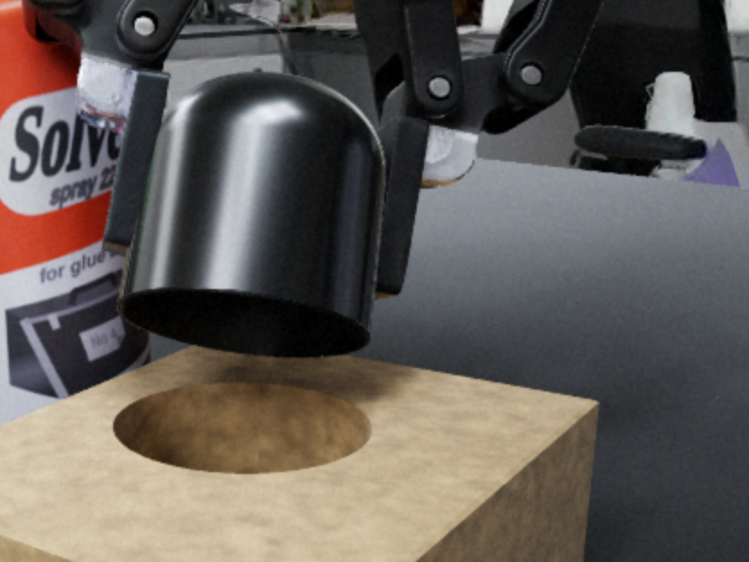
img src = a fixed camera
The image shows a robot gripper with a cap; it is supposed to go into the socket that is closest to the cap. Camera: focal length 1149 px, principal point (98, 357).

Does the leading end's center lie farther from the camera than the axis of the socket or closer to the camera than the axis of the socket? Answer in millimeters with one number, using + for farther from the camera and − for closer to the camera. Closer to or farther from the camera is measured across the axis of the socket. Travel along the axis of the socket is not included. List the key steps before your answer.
Leading end at (241, 327), socket at (240, 423)
Gap along the axis ≈ 21.7 mm
Pushed straight in, it lands at (240, 424)
Its miss has a component of 0.8 px closer to the camera
Scale that way ≈ 1.64 px/mm
Offset = 0.8 / 1.64 = 0.5 mm
Answer: -0.5

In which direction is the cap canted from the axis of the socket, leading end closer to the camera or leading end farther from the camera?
closer

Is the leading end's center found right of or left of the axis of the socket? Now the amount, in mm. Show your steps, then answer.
Leading end at (241, 327), socket at (240, 423)
Gap along the axis ≈ 21.7 mm
Pushed straight in, it lands at (240, 424)
Its miss has a component of 0.2 px right
Scale that way ≈ 4.68 px/mm
Offset = 0.2 / 4.68 = 0.0 mm
Answer: 0.0 mm

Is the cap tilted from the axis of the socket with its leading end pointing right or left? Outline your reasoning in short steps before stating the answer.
Leading end at (241, 327)
50 mm back along its center line: (271, 105)
If it were straight, that would be at (242, 82)
The difference has a component of 31.4 px right
At about 4.88 px/mm, that's 31.4 / 4.88 = 6.4 mm
Its back end leans asin(6.4 / 50) = 7° that way, so its leading end points left
Answer: left

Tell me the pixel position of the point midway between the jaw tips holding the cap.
(243, 286)

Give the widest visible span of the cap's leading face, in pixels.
255

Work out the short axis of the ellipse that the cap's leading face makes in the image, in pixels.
60

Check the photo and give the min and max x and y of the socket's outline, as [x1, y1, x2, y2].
[113, 382, 371, 473]

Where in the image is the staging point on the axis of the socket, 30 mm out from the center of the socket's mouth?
(241, 288)

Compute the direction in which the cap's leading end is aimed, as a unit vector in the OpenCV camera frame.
[-0.16, 0.97, -0.19]

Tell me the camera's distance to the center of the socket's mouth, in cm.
25.0 cm

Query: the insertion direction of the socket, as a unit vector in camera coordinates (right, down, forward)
[0.03, 0.95, 0.30]
